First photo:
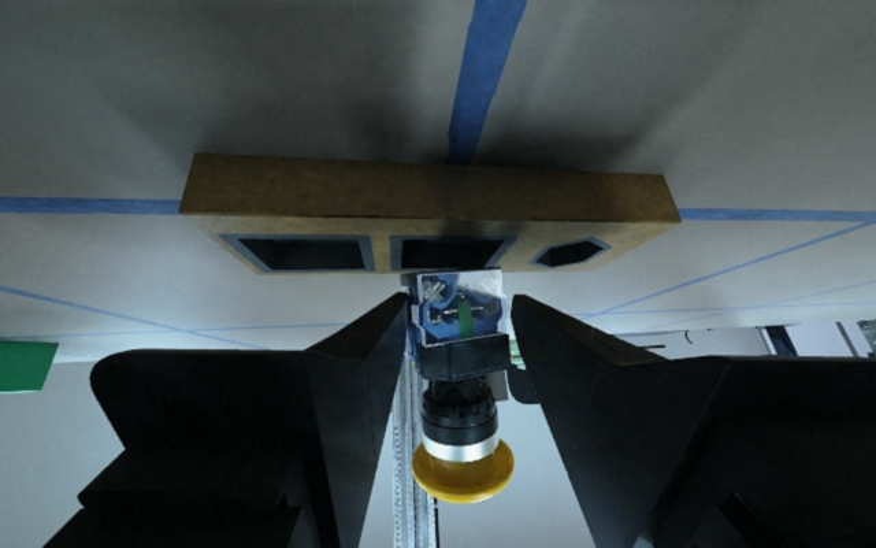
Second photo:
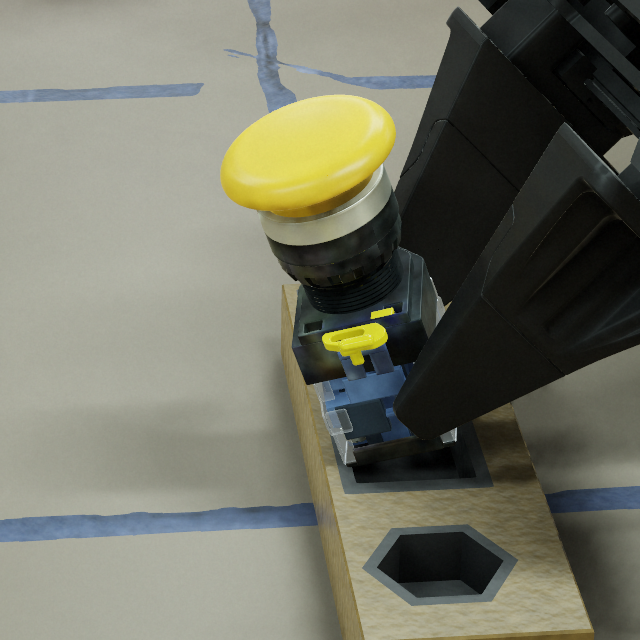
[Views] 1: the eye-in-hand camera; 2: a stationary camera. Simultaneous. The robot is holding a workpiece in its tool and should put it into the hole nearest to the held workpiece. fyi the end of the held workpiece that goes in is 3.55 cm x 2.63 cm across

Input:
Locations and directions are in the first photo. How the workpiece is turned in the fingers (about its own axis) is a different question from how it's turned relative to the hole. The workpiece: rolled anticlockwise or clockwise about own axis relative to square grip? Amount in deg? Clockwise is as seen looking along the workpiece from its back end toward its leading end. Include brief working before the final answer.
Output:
Across its leading end, its midline runs from (405, 273) to (485, 268)
Square in the fingers, that would run from (404, 273) to (490, 267)
So it's rolled about 19° clockwise
Answer: Clockwise, 19°

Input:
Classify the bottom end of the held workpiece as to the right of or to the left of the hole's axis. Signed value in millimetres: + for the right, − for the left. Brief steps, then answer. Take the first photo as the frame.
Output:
Leading end at (447, 270), hole at (448, 255)
Gap along the axis ≈ 6.1 mm
Pushed straight in, it lands at (446, 256)
Its miss has a component of 1.6 px to the left
Scale that way ≈ 2.55 px/mm
Offset = 1.6 / 2.55 = 0.6 mm
Answer: -0.6

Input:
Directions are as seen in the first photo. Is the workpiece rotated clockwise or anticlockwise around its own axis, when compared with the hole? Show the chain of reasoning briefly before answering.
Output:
Across its leading end, its midline runs from (405, 273) to (485, 268)
Matched to the hole, that would run from (404, 273) to (489, 267)
So it's rolled about 11° clockwise
Answer: Clockwise

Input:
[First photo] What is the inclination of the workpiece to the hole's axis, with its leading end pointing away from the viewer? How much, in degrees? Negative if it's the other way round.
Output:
-19

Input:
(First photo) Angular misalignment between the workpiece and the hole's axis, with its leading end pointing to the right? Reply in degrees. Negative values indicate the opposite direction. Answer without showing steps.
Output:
1
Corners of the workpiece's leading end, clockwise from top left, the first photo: (397, 274), (416, 271), (504, 266), (470, 269)
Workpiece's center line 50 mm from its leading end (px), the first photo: (457, 400)
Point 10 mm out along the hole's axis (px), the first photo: (450, 279)
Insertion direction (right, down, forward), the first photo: [-0.07, -0.94, 0.34]
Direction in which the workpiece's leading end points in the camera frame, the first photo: [-0.07, -1.00, 0.01]
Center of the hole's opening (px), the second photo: (404, 437)
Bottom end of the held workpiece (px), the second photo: (403, 413)
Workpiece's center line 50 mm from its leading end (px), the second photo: (338, 237)
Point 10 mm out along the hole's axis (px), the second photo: (405, 400)
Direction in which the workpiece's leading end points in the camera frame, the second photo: [0.30, 0.78, 0.54]
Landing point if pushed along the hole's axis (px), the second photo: (402, 436)
